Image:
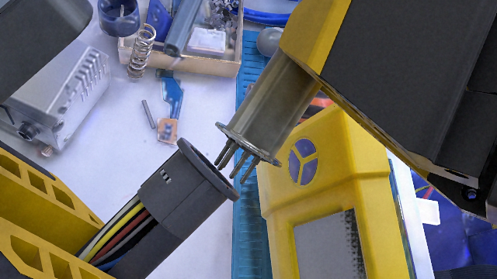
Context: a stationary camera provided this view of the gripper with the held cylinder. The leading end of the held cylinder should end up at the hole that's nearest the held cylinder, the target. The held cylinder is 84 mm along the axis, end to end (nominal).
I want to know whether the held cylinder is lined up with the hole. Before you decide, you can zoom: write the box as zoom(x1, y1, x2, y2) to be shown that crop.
zoom(150, 70, 350, 270)
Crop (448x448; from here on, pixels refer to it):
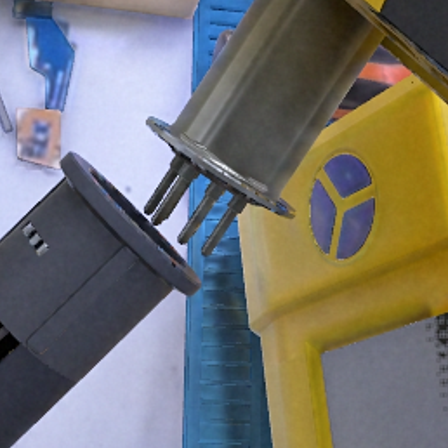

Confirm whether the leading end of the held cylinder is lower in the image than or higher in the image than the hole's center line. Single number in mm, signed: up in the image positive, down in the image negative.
-6.5

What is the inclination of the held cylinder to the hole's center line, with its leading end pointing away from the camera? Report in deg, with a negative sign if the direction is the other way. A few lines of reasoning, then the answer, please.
If it were straight, the held cylinder would be seen about 87° from end-on
It's seen about 81° from end-on
Its rear end leans 87 - 81 = 6° toward the camera, so its leading end points away from the camera
Answer: 6

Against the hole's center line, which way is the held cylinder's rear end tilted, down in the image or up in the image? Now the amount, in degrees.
12° up
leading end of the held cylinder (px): (176, 234)
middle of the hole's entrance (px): (137, 217)
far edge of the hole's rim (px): (140, 215)
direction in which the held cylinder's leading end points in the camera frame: [-0.55, 0.83, 0.06]
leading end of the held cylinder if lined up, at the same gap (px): (147, 207)
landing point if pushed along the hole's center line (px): (166, 245)
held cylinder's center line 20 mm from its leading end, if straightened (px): (264, 149)
